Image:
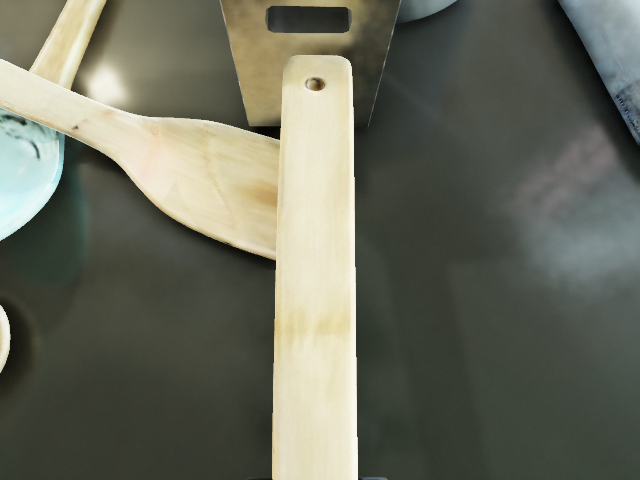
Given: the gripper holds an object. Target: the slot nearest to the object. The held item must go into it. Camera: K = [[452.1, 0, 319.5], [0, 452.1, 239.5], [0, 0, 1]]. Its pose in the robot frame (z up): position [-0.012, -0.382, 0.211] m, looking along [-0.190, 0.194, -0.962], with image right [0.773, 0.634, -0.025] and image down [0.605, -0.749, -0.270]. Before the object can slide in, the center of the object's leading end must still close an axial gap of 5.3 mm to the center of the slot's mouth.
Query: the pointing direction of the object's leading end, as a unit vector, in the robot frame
[-0.62, 0.76, -0.19]
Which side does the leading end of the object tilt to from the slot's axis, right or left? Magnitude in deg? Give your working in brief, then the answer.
Leading end at [317, 60]
50 mm back along its center line: [317, 166]
If it were straight, that would be at [318, 180]
The difference has a component of 1.8 px left
At about 2.88 px/mm, that's 1.8 / 2.88 = 0.6 mm
Its back end leans asin(0.6 / 50) = 1° that way, so its leading end points right
Final answer: 1° right
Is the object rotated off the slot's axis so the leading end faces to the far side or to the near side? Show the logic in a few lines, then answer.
Leading end at [317, 60]
50 mm back along its center line: [317, 166]
If it were straight, that would be at [318, 180]
The difference has a component of 11.6 px to the near side
At about 1.19 px/mm, that's 11.6 / 1.19 = 9.7 mm
Its back end leans asin(9.7 / 50) = 11° that way, so its leading end points to the far side
Final answer: far side
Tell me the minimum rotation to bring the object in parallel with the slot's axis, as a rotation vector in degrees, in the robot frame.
[9, 7, 0]
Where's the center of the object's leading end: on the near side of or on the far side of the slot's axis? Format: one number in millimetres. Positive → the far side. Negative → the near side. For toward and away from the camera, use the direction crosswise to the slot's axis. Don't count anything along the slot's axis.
15.1
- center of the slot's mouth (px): [308, 20]
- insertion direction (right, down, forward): [-0.01, -0.96, 0.27]
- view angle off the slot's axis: 48°
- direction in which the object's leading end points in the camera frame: [0.00, -0.89, 0.45]
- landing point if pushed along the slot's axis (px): [317, 49]
